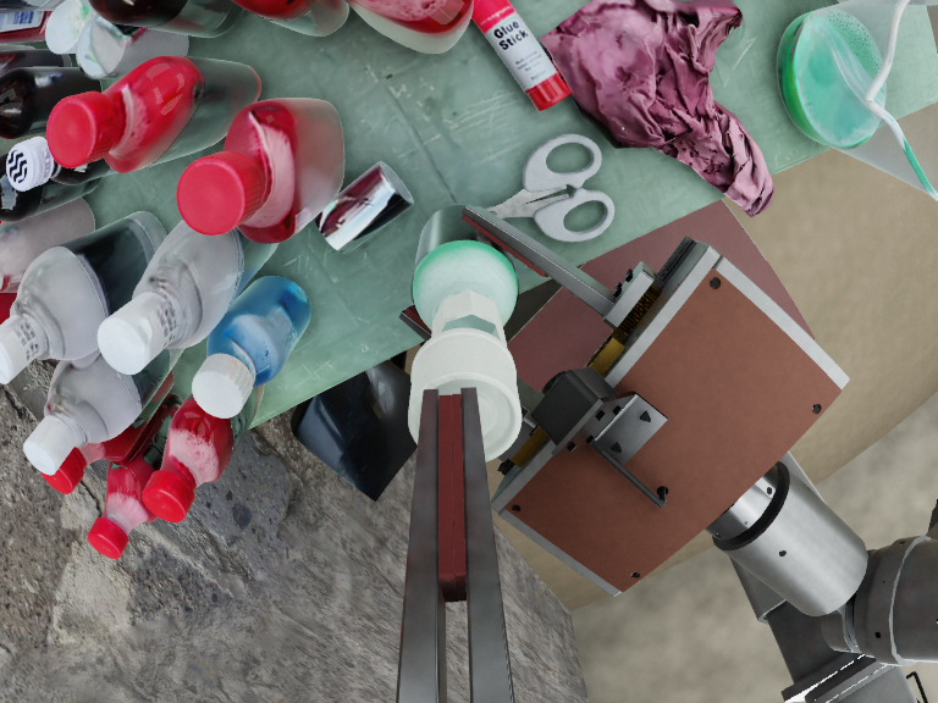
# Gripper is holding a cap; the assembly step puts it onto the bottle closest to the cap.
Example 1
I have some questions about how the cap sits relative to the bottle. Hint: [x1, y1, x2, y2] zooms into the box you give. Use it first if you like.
[360, 230, 560, 430]
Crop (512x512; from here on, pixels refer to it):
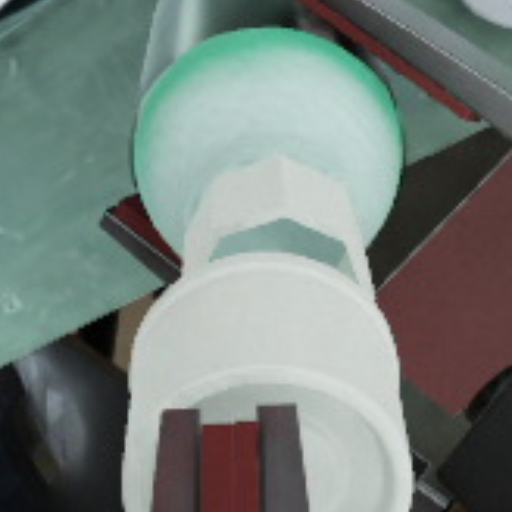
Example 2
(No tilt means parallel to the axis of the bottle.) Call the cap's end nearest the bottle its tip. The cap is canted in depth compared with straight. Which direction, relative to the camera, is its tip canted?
Away from the camera
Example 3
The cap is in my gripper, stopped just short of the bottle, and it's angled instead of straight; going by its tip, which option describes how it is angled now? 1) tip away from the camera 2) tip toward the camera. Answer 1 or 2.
1
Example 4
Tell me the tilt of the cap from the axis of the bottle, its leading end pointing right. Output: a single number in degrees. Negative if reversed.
+0.6
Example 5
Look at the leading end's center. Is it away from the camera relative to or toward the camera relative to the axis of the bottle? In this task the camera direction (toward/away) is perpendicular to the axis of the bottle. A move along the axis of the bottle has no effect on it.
Toward
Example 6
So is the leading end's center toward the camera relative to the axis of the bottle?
Yes
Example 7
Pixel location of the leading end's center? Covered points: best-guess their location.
(263, 368)
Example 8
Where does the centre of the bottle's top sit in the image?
(278, 294)
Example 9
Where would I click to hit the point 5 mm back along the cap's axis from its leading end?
(264, 389)
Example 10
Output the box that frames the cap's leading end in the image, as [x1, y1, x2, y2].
[132, 246, 395, 477]
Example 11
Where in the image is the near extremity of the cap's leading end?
(255, 247)
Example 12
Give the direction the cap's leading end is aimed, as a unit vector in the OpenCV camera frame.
[-0.02, -0.45, 0.89]
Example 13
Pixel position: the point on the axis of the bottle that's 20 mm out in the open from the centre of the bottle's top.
(285, 377)
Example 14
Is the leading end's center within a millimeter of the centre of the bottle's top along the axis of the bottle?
No
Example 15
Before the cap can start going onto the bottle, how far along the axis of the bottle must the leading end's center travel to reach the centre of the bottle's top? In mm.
21 mm
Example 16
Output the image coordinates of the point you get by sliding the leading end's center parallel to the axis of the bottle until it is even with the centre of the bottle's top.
(259, 282)
